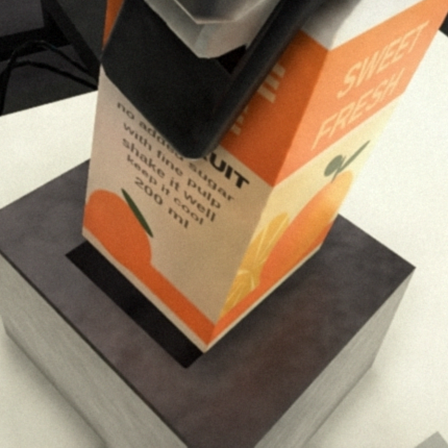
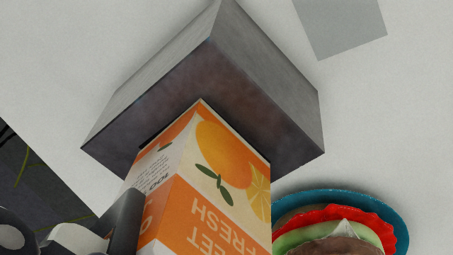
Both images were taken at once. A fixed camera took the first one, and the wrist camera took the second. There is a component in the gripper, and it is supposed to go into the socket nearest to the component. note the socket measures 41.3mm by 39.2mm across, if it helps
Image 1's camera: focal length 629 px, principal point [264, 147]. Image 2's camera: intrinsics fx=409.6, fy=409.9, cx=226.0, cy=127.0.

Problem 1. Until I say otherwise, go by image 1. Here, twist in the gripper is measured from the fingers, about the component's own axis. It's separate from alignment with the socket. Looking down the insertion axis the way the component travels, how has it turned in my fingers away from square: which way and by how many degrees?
Clockwise, 3 degrees
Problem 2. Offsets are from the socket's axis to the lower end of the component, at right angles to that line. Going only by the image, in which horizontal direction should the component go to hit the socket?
Leftward
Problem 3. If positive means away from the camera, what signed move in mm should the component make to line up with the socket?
+1 mm
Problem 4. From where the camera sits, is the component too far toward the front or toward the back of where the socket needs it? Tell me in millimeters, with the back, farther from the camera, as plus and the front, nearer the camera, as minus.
-1 mm
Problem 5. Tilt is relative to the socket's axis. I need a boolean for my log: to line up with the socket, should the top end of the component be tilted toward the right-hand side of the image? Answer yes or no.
no
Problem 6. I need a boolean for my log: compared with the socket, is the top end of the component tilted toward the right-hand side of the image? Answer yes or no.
yes
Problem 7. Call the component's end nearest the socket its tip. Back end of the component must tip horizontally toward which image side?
Left
